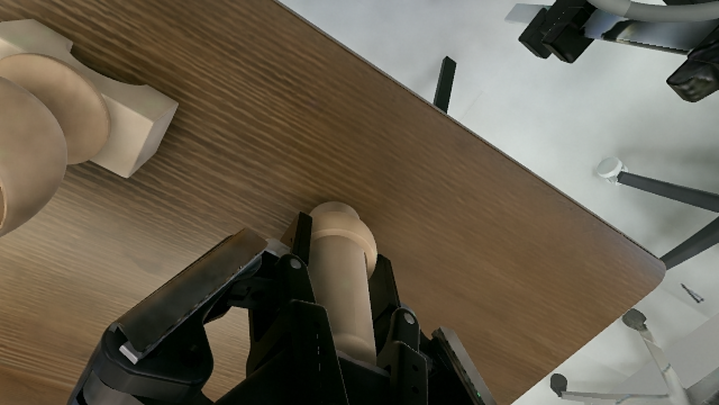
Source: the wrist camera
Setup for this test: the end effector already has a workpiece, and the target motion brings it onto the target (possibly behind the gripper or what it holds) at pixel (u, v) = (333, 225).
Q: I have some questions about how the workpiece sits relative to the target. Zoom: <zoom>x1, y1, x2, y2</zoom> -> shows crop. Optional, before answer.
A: <zoom>280, 200, 400, 320</zoom>
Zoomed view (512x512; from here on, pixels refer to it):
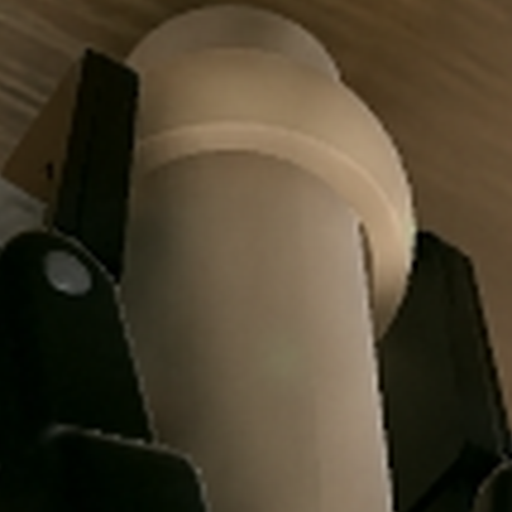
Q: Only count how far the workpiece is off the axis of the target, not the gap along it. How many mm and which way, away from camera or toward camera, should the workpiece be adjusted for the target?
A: 1.9 mm toward the camera.
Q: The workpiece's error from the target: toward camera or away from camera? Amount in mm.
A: Away from camera, 1.9 mm.
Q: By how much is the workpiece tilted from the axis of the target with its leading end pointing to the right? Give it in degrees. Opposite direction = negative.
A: 0
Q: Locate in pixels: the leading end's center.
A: (230, 190)
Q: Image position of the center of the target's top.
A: (229, 107)
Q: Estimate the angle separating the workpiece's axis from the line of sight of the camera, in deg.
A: 36
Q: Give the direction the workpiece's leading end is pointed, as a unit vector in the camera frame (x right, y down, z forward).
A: [-0.05, -0.49, 0.87]
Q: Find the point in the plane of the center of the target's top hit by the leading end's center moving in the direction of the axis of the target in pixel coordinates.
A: (230, 119)
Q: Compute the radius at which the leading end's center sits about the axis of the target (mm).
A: 1.9
